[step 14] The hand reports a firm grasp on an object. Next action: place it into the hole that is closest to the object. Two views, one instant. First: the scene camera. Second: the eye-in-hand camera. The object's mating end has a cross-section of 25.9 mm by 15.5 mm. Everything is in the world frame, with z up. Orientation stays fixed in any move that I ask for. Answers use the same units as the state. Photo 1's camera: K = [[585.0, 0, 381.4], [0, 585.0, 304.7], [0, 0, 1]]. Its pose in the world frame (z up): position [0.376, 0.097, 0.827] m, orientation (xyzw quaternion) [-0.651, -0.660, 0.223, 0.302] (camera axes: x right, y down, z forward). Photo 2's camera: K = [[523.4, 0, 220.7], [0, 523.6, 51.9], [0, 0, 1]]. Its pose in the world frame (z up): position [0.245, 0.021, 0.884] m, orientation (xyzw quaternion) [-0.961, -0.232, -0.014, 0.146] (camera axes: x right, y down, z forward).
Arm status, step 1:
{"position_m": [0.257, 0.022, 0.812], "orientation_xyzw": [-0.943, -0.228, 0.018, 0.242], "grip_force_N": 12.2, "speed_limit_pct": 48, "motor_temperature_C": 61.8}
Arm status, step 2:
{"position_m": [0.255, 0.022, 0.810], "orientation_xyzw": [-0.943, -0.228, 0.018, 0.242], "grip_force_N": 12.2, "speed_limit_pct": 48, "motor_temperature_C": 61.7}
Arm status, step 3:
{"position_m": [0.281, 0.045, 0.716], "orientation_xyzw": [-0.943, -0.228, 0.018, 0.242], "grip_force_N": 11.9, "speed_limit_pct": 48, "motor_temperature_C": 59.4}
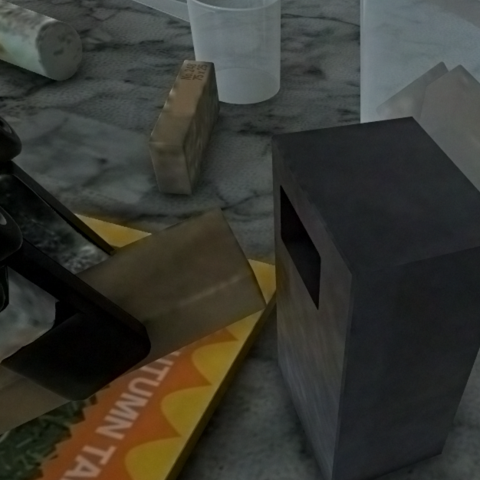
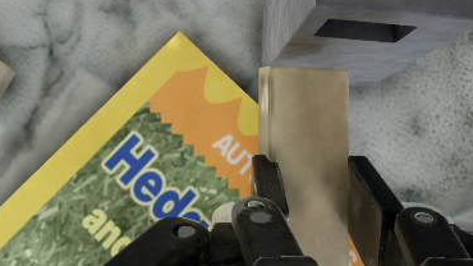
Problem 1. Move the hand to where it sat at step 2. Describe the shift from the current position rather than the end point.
[-0.026, -0.023, 0.094]
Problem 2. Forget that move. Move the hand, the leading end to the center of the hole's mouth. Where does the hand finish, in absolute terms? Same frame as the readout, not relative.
[0.292, 0.060, 0.730]
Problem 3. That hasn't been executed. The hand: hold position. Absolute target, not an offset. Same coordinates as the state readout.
[0.281, 0.045, 0.716]
